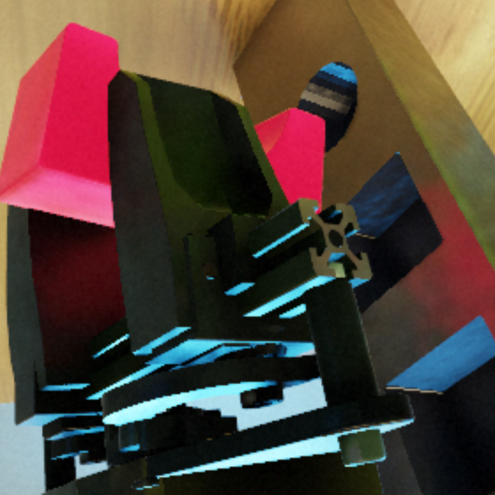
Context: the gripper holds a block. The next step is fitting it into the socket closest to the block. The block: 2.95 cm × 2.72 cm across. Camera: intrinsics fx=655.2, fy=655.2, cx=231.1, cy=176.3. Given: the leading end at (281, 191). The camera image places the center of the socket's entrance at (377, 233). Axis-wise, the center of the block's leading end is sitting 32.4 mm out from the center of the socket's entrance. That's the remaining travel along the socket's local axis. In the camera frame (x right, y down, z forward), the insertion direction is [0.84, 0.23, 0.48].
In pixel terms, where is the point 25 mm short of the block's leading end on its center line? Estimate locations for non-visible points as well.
(187, 163)

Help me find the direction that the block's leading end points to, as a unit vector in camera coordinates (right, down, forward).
[0.83, 0.25, 0.50]

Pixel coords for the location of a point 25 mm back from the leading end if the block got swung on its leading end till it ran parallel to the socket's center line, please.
(185, 165)

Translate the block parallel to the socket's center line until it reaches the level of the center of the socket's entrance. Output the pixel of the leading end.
(385, 220)

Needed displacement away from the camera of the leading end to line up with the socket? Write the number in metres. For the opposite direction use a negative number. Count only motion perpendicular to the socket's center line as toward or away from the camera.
0.0015

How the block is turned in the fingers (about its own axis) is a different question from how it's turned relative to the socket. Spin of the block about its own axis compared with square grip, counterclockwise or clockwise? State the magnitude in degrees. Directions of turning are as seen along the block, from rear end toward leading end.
clockwise, 14.9°

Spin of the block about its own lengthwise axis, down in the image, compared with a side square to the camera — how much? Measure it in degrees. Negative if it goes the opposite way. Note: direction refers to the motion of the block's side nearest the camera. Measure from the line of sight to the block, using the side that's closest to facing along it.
-21.4

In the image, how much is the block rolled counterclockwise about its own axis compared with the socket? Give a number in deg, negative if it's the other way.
-29.0

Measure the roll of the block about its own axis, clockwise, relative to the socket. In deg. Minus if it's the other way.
29.0

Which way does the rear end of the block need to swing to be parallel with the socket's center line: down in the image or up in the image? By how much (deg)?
down, 1.2°

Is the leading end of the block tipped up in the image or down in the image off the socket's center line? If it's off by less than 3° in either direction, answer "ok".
ok
